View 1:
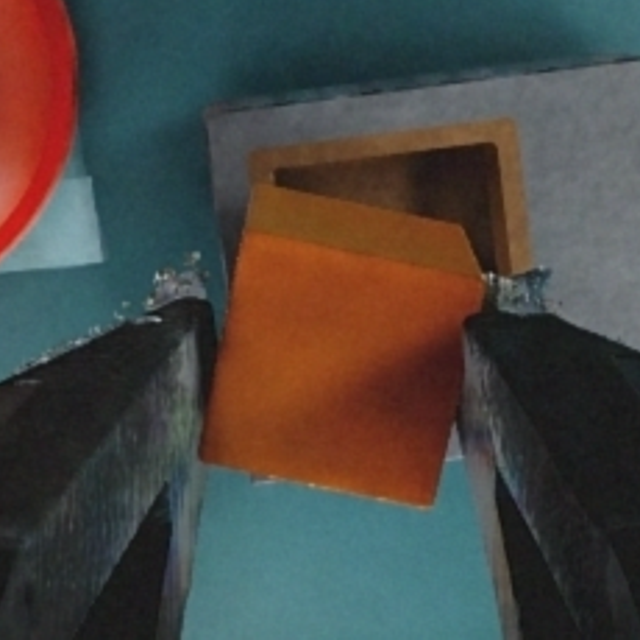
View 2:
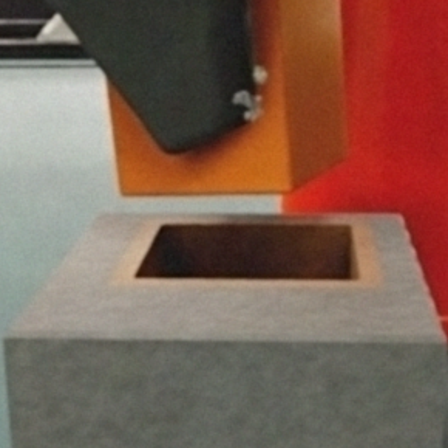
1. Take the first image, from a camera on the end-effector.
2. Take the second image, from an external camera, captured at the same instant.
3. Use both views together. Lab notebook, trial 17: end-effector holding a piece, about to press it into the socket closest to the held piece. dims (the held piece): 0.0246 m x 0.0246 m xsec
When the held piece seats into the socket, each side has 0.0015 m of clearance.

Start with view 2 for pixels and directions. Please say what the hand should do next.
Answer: Swing the piece's tail end 5° to the right, pivoting on its leading end. Roll it 19° anticlockwise, as seen from its tail end. Shift the piece 2 mm to the right and 8 mm toward the viewer. Then guide it straight in.
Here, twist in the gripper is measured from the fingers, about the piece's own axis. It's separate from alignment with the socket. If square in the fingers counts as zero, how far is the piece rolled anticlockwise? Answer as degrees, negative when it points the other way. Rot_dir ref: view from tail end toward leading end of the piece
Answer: -15
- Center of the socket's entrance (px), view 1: [396, 268]
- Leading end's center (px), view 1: [336, 304]
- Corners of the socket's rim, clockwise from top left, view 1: [269, 169], [496, 140], [522, 365], [298, 393]
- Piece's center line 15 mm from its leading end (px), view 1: [338, 343]
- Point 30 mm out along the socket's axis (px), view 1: [417, 316]
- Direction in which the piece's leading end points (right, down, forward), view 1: [0.01, -0.16, 0.99]
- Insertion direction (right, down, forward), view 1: [-0.01, -0.07, 1.00]
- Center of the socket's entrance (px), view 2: [251, 249]
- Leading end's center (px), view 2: [239, 178]
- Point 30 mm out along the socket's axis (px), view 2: [249, 14]
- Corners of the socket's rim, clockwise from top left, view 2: [161, 223], [351, 224], [361, 280], [131, 279]
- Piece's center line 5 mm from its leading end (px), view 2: [235, 141]
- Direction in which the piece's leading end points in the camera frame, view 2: [0.10, 0.96, 0.27]
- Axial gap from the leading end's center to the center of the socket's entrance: 8 mm
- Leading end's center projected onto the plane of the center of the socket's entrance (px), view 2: [239, 234]
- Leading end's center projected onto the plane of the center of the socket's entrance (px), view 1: [334, 292]
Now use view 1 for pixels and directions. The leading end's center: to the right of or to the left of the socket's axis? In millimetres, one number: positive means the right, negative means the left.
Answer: -8
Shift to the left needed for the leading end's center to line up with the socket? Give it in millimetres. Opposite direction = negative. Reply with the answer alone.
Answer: -8
